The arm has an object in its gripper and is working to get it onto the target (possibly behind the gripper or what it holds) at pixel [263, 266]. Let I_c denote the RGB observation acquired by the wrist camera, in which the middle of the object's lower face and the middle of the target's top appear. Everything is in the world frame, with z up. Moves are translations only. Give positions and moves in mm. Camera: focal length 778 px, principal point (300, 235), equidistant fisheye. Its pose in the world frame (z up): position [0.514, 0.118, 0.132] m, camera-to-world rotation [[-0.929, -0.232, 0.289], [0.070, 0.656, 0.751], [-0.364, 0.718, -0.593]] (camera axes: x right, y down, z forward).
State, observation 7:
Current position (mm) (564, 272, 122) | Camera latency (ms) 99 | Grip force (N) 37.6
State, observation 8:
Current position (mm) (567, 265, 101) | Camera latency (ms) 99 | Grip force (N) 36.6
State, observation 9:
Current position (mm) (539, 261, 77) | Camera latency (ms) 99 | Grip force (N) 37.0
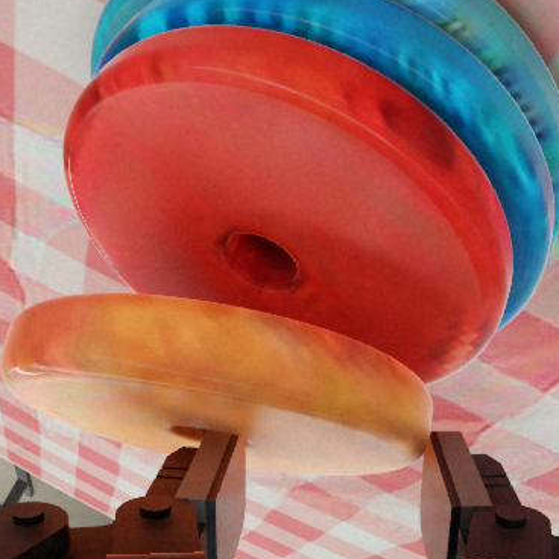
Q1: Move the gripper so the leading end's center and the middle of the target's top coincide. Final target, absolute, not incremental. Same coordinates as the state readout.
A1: (535, 248, 59)
